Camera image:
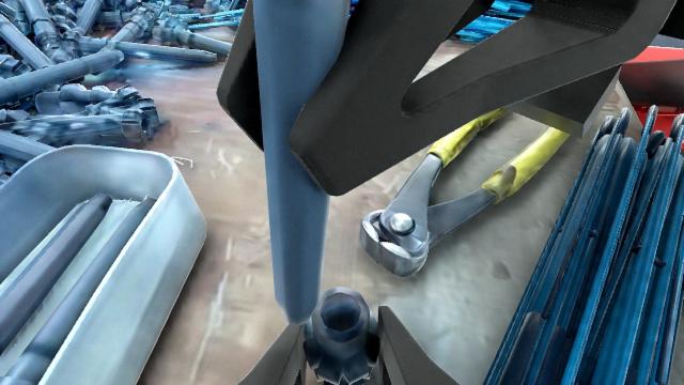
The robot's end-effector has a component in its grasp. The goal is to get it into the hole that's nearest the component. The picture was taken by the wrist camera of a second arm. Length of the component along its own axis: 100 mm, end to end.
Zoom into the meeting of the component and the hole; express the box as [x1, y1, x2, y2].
[180, 150, 410, 380]
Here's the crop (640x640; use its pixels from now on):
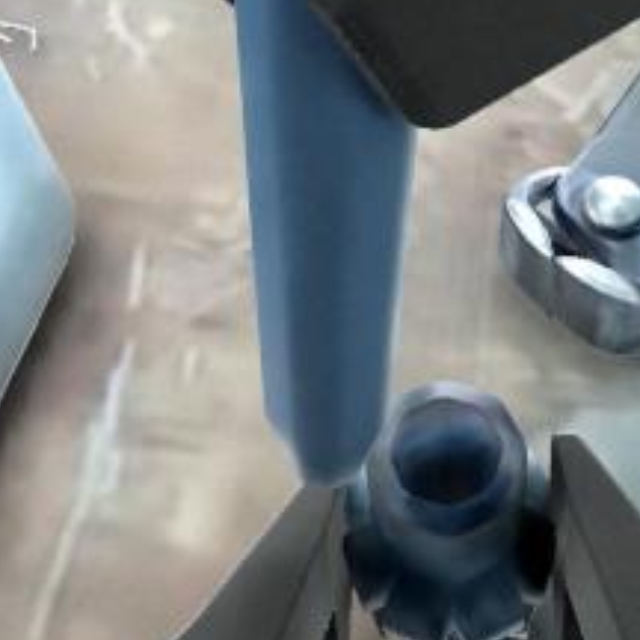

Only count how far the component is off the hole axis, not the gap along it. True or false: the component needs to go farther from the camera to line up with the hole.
True

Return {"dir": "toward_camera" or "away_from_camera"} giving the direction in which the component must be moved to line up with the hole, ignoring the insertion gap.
{"dir": "away_from_camera"}

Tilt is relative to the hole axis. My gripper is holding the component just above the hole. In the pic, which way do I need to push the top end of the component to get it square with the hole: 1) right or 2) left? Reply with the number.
2

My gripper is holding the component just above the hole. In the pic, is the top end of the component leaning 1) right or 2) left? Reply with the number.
1

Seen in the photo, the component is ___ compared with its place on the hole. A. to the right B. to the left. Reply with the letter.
B

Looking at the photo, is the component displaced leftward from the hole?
Yes

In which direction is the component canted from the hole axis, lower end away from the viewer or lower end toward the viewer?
Toward

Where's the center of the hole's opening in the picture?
(446, 449)

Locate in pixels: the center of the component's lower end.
(327, 453)

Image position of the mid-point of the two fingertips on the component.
(274, 3)

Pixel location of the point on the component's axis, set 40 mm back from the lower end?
(331, 122)

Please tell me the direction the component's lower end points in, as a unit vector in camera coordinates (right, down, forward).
[-0.09, 0.72, 0.68]

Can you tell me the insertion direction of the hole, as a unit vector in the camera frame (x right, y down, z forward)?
[0.01, 0.69, 0.73]

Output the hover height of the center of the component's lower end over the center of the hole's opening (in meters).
0.0047 m

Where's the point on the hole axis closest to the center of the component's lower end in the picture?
(445, 425)

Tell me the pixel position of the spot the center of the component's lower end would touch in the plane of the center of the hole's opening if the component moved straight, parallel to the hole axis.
(332, 476)
